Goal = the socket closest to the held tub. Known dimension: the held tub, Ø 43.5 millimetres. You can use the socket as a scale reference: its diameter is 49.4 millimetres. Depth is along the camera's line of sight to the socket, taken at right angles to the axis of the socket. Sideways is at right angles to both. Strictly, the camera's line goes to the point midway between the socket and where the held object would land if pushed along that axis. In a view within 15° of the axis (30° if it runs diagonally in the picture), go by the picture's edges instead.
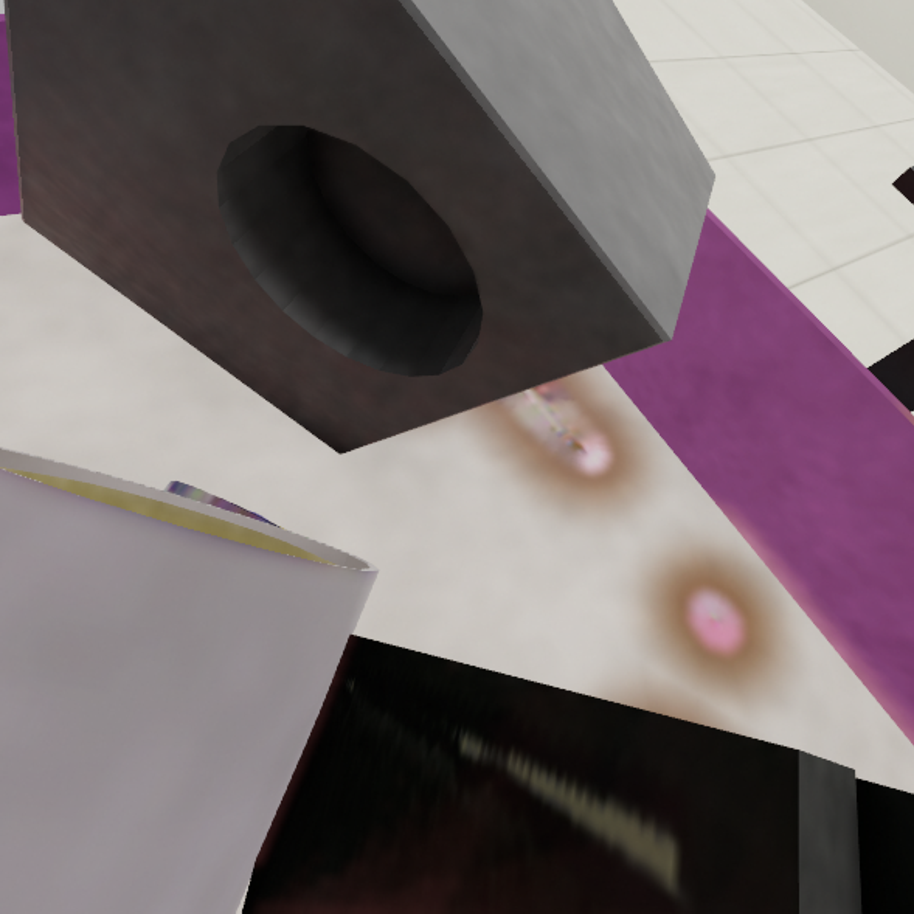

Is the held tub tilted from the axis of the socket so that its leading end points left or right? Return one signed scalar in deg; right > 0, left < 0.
-13

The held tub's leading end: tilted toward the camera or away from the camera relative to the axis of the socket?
Toward

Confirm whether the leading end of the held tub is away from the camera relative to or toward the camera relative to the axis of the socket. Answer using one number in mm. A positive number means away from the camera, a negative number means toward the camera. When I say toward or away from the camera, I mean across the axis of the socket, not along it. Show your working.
Leading end at (195, 510), socket at (350, 276)
Gap along the axis ≈ 46.0 mm
Pushed straight in, it lands at (388, 267)
Its miss has a component of 31.9 px toward the camera
Scale that way ≈ 3.66 px/mm
Offset = 31.9 / 3.66 = 8.7 mm
Final answer: -8.7

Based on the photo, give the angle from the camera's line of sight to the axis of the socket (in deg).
54

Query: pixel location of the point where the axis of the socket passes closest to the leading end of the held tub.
(157, 502)
